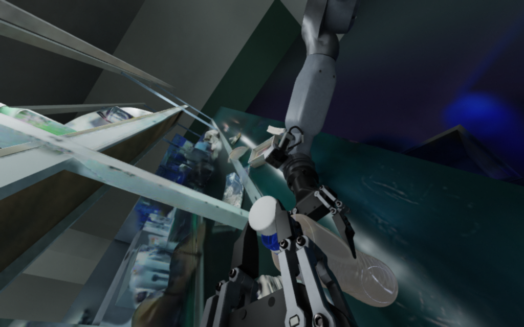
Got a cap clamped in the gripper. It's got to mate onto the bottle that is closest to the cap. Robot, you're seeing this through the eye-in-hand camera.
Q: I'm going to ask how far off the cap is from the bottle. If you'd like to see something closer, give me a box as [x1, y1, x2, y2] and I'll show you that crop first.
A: [240, 170, 340, 270]
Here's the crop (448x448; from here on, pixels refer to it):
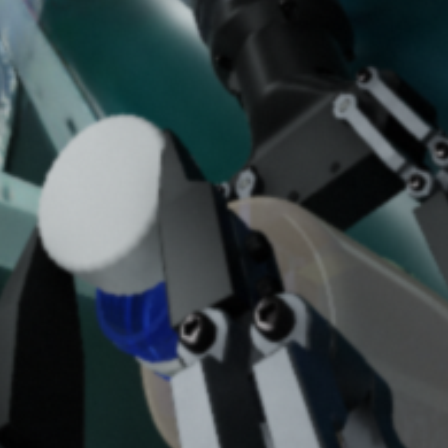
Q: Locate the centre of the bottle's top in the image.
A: [137, 277]
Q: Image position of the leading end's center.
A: [138, 214]
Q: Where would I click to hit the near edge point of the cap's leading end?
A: [196, 241]
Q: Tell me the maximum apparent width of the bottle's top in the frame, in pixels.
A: 135 px
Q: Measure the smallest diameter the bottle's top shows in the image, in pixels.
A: 78 px
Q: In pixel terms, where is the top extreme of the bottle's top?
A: [163, 215]
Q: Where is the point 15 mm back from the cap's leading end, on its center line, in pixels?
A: [99, 187]
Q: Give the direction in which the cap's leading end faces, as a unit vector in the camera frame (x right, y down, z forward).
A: [0.61, 0.56, 0.57]
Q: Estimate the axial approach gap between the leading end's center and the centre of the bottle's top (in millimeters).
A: 8.5 mm
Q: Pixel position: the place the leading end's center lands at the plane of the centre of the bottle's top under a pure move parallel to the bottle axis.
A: [164, 228]
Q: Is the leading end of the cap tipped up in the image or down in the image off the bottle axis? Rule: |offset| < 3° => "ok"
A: down
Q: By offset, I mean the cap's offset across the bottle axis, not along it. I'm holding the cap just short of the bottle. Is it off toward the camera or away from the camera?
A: It's off toward the camera.
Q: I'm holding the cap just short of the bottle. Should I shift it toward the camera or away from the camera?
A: I should shift it away from the camera.
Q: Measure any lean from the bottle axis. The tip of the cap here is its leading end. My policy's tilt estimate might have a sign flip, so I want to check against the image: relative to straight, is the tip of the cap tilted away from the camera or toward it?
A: The tip is tilted away from the camera.
